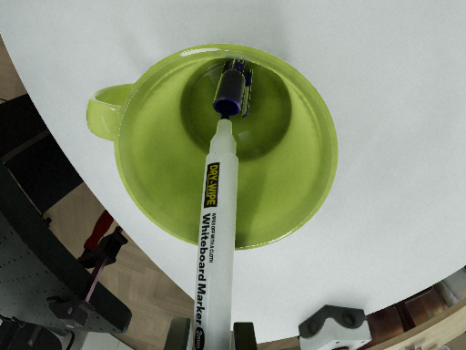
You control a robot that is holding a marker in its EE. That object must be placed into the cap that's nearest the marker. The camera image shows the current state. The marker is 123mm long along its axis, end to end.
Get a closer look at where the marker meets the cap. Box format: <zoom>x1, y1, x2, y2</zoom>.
<zoom>190, 60, 290, 160</zoom>
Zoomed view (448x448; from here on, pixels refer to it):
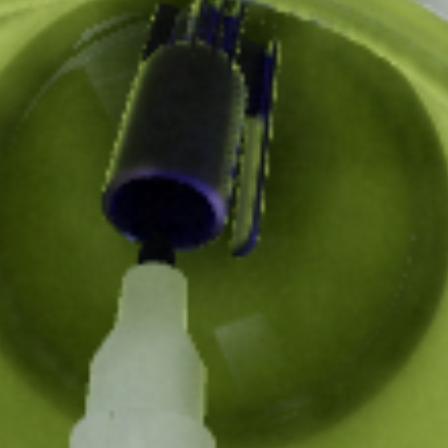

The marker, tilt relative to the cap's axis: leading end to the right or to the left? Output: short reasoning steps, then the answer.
Leading end at (158, 232)
20 mm back along its center line: (148, 373)
If it were straight, that would be at (128, 372)
The difference has a component of 19.6 px to the right
At about 9.24 px/mm, that's 19.6 / 9.24 = 2.1 mm
Its rear end leans asin(2.1 / 20) = 6° that way, so its leading end points to the left
Answer: Left

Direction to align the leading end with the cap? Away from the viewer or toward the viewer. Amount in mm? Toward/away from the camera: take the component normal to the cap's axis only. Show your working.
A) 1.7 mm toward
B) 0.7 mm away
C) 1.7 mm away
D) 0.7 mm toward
Leading end at (158, 232), cap at (162, 213)
Gap along the axis ≈ 4.4 mm
Pushed straight in, it lands at (164, 204)
Its miss has a component of 8.9 px toward the viewer
Scale that way ≈ 5.3 px/mm
Offset = 8.9 / 5.3 = 1.7 mm
Answer: C
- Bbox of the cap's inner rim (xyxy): [109, 176, 216, 247]
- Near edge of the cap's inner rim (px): (170, 178)
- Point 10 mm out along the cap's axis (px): (148, 276)
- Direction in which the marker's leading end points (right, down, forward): [0.04, -0.91, 0.42]
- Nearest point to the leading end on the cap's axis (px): (156, 240)
